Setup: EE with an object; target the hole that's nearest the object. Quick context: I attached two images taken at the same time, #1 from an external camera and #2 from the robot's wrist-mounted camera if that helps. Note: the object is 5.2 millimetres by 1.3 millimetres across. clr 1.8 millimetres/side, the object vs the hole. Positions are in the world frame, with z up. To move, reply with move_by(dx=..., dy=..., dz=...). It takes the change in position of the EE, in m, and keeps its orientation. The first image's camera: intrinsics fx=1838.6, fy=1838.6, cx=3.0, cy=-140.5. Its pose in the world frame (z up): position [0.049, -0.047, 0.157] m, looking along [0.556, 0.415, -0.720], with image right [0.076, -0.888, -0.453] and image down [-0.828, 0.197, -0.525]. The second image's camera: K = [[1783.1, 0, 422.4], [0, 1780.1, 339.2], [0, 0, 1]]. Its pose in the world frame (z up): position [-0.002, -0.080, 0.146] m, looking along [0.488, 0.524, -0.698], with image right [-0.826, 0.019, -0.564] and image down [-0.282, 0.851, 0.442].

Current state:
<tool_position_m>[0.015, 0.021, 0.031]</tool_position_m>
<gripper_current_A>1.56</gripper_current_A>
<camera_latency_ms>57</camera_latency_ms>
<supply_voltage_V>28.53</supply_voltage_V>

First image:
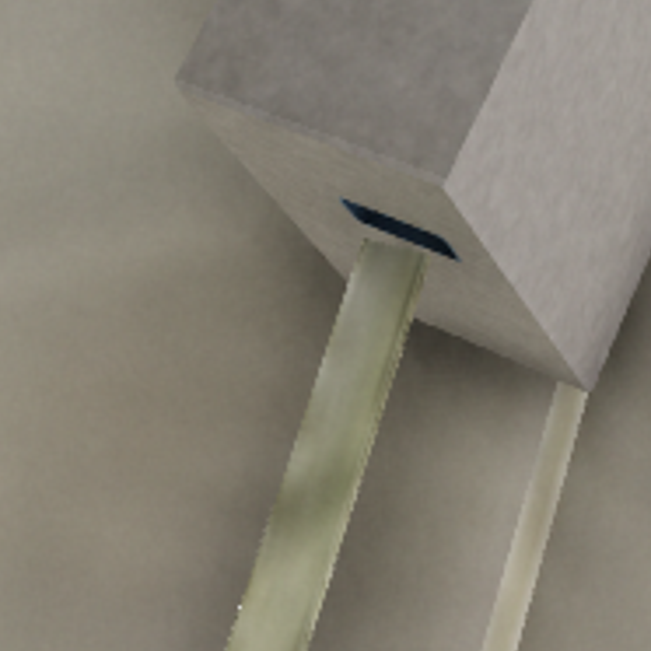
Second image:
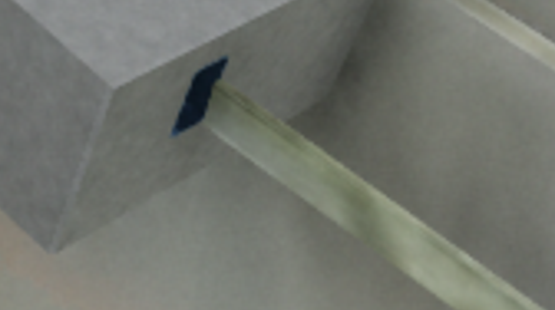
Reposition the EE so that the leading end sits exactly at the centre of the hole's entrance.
move_by(dx=0.001, dy=0.000, dz=0.000)

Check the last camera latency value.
57 ms
